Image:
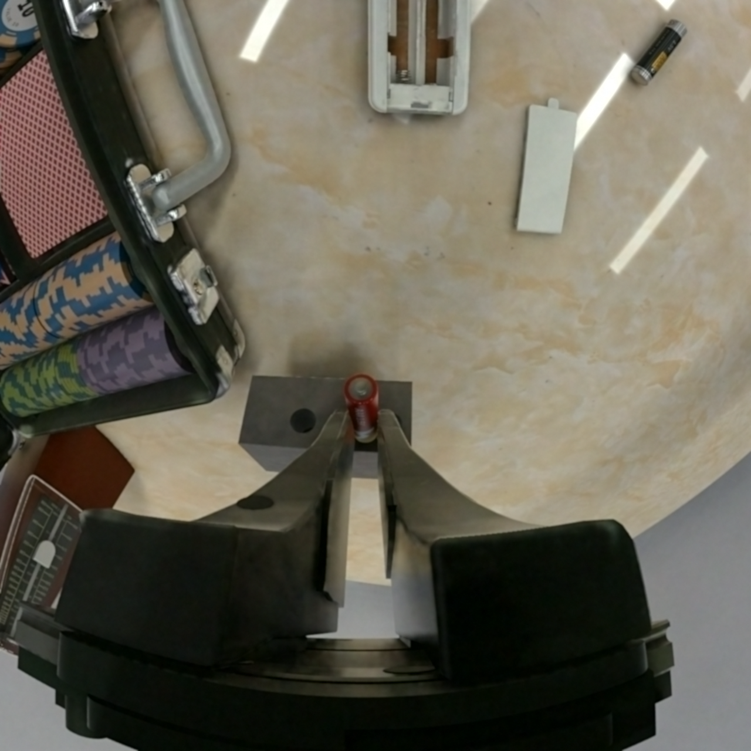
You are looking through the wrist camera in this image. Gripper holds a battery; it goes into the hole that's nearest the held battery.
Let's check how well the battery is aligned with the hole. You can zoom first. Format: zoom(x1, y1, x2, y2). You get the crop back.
zoom(290, 390, 430, 530)
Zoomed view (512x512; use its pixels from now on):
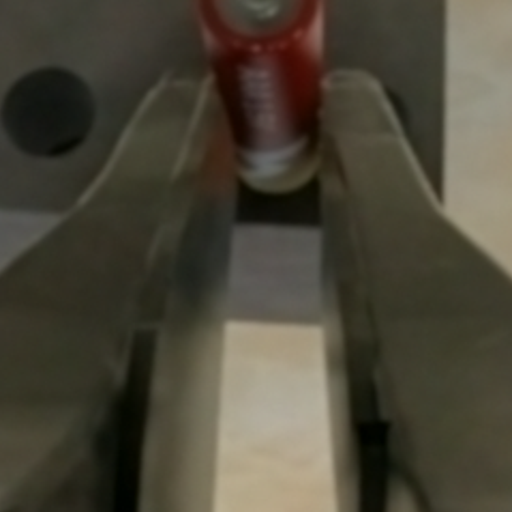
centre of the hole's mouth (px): (362, 127)
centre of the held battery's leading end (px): (276, 149)
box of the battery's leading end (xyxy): [230, 105, 322, 193]
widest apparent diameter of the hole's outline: 100 px
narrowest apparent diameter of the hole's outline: 93 px
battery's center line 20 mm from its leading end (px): (269, 88)
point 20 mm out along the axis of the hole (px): (365, 53)
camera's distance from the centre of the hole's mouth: 16.0 cm
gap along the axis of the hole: 3.0 mm
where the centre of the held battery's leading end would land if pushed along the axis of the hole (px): (277, 159)
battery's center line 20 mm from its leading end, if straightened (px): (268, 76)
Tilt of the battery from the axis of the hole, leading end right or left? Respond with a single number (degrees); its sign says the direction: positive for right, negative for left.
0
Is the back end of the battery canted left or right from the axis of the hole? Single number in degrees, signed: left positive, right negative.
0
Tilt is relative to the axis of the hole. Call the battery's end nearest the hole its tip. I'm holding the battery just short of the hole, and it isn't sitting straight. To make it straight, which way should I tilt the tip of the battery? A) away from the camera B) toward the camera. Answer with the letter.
B
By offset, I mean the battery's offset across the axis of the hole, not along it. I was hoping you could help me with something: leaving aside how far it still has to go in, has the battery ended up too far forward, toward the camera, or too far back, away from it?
forward
